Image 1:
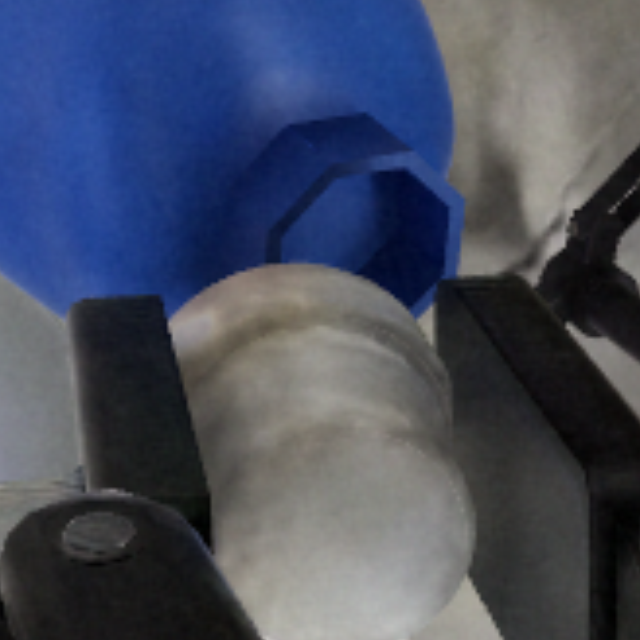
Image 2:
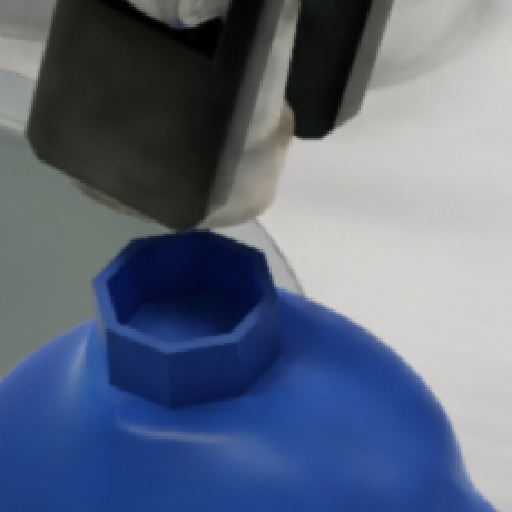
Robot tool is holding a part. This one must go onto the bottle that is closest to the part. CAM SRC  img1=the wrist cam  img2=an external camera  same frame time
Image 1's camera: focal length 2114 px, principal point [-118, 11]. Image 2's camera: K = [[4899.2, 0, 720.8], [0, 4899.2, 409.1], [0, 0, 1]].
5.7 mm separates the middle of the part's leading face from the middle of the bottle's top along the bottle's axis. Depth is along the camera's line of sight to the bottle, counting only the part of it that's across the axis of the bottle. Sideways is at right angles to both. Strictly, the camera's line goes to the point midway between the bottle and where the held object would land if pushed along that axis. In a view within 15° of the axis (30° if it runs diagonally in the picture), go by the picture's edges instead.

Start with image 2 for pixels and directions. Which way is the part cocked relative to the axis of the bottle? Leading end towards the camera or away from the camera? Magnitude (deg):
towards, 10°
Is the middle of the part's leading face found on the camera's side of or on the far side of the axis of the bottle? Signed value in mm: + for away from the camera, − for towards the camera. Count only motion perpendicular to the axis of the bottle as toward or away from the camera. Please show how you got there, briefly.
Image 2: leading end at [162, 169], bottle at [184, 289]
Image 1: leading end at [287, 400], bottle at [365, 256]
Let g be the gap along the axis, d the offset away from image 2's camera, and s the offset to the right in image 2
s ≈ -1.2 mm
In image 2 it looks 12.9 mm out along the axis: 0.74 g + 0.67 d = 12.9
In image 1 it looks 13.1 mm across the axis (down is positive): 0.99 d - 0.11 s = 13.1
Solving: g = 5.6 mm, d = 13.1 mm
=> 13.1
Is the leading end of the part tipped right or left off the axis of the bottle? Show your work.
Leading end at [162, 169]
10 mm back along its center line: [183, 89]
If it were straight, that would be at [155, 96]
The difference has a component of 28.7 px right
At about 9.56 px/mm, that's 28.7 / 9.56 = 3.0 mm
Its back end leans asin(3.0 / 10) = 17° that way, so its leading end points left
=> left
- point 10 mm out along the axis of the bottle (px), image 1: [428, 314]
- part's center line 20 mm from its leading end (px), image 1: [333, 517]
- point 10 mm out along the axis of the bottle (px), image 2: [178, 217]
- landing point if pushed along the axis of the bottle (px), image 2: [165, 209]
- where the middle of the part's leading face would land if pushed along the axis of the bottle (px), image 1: [256, 364]
